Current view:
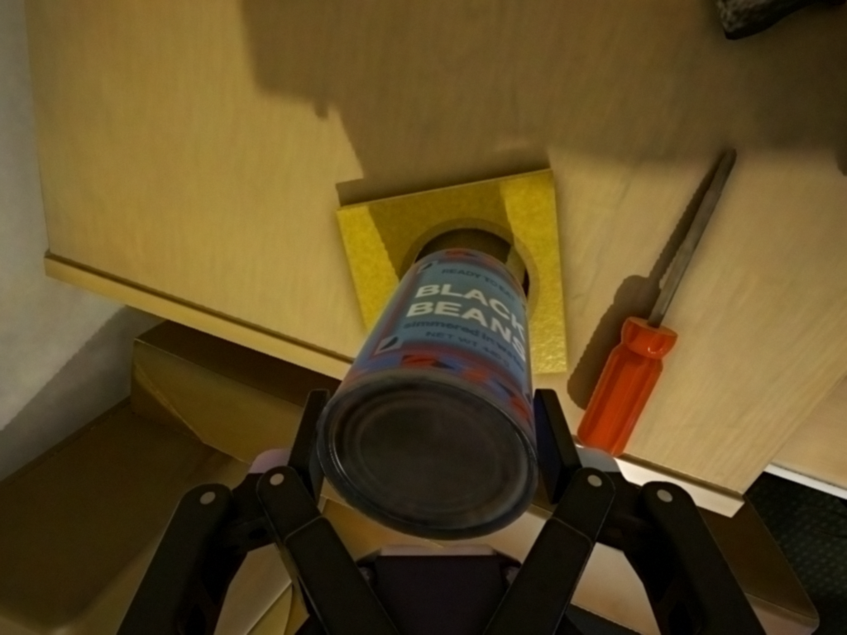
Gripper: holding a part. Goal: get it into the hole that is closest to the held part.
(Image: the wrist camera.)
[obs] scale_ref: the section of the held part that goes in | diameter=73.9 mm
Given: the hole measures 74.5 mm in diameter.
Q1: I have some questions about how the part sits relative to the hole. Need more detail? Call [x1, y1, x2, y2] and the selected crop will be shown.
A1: [270, 70, 680, 480]
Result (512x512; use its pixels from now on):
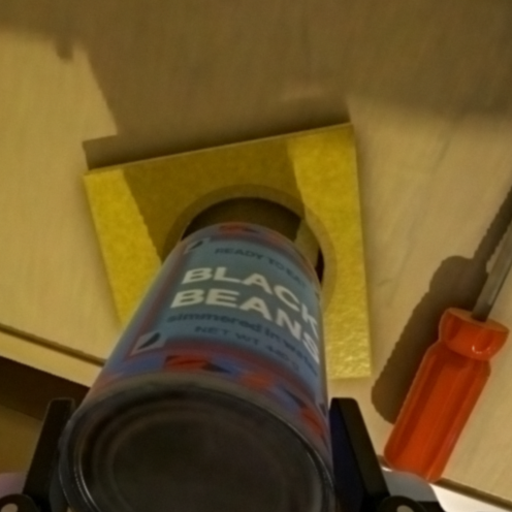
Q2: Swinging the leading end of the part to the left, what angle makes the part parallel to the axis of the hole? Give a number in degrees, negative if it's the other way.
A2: -2
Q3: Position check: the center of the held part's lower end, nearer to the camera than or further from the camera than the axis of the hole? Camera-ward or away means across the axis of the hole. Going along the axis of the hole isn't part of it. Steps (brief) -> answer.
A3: Leading end at (237, 300), hole at (246, 272)
Gap along the axis ≈ 26.1 mm
Pushed straight in, it lands at (243, 280)
Its miss has a component of 8.3 px further from the camera
Scale that way ≈ 1.91 px/mm
Offset = 8.3 / 1.91 = 4.3 mm
So: Further
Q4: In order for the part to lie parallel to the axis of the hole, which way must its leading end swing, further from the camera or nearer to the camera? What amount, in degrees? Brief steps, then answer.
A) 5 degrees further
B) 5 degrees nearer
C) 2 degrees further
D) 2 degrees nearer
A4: Leading end at (237, 300)
50 mm back along its center line: (222, 362)
If it were straight, that would be at (221, 350)
The difference has a component of 11.1 px further from the camera
At about 2.39 px/mm, that's 11.1 / 2.39 = 4.6 mm
Its back end leans asin(4.6 / 50) = 5° that way, so its leading end points nearer to the camera
So: A
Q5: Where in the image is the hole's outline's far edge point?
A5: (225, 337)
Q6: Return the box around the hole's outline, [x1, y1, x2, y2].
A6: [172, 197, 324, 341]
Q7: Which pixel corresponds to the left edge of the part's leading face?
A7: (159, 276)
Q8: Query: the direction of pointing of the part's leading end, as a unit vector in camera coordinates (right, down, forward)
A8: [0.19, -0.47, 0.86]
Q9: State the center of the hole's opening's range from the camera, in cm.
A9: 26.0 cm
